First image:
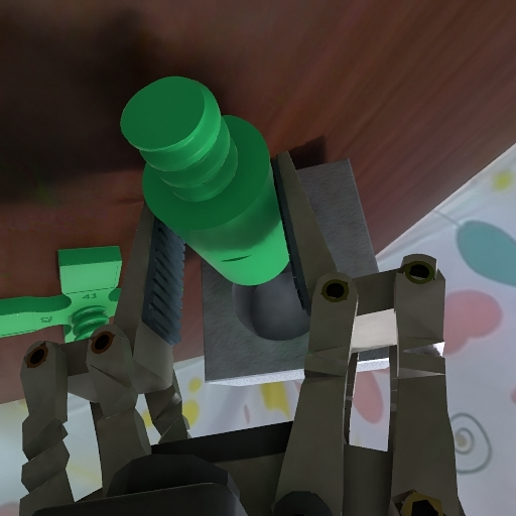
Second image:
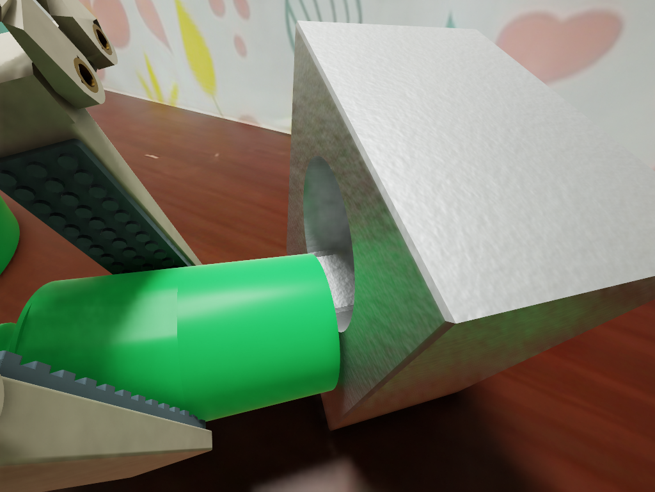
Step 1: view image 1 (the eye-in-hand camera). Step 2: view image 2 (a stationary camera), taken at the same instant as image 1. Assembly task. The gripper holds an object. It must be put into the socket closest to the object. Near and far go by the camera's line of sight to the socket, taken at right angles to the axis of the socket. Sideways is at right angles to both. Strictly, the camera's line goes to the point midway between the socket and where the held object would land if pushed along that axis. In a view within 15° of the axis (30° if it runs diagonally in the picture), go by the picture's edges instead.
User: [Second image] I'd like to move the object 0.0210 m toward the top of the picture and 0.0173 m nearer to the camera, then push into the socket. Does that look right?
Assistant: No. Tilt the object's rear end 2° toward the bottom of the picture and 3° further from the camera, pivoting on its leading end. Then make that move, and push it straight in.
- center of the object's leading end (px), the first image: (251, 244)
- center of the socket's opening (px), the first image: (279, 289)
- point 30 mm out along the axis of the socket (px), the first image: (266, 267)
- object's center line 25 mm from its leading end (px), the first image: (238, 223)
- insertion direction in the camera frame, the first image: [0.22, 0.37, 0.90]
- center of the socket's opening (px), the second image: (323, 245)
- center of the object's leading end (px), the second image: (316, 319)
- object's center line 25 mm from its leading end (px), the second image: (235, 333)
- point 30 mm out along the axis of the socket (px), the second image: (207, 261)
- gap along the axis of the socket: 0.0018 m
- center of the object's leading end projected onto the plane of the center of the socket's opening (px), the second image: (322, 318)
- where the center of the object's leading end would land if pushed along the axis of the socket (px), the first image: (252, 246)
